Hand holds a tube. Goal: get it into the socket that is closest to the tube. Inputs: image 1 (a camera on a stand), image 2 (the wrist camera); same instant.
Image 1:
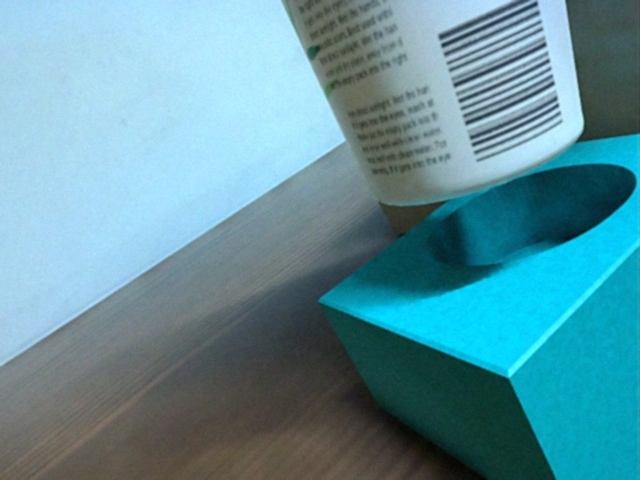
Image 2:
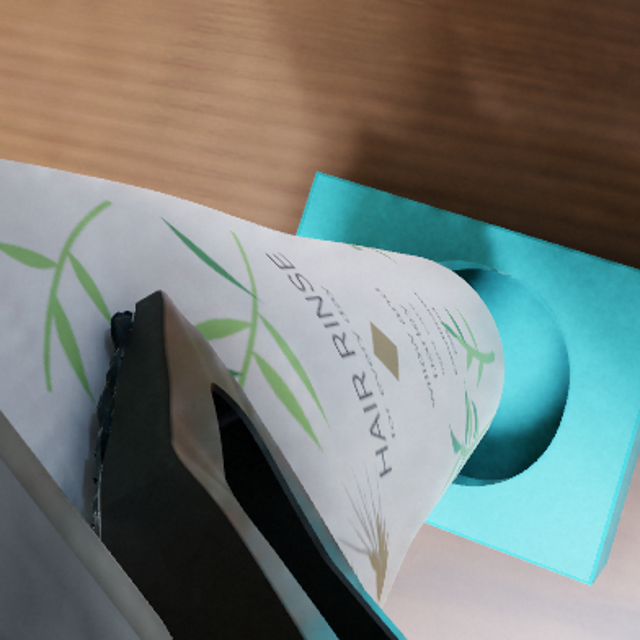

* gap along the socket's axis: 20.6 mm
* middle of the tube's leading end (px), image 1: (469, 161)
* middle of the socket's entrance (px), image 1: (519, 211)
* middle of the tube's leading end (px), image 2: (395, 365)
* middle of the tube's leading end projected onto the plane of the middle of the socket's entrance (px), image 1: (500, 234)
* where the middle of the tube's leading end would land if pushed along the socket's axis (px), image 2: (415, 366)
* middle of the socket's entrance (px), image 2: (462, 371)
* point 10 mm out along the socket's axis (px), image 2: (454, 371)
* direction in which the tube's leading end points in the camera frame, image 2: [0.22, 0.12, 0.97]
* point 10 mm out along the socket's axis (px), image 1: (506, 178)

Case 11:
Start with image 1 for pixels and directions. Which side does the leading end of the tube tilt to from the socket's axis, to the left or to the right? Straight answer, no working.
left

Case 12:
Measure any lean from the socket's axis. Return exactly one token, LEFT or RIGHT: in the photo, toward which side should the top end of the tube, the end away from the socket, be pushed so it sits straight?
LEFT
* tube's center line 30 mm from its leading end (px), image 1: (429, 34)

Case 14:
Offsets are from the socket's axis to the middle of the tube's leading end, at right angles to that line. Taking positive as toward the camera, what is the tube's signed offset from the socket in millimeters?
+9.3 mm
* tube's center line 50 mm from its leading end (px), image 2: (347, 382)

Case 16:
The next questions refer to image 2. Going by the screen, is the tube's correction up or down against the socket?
The correction is down on the screen.

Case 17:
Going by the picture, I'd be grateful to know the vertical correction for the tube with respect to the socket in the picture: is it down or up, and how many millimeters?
Down, 1.2 mm
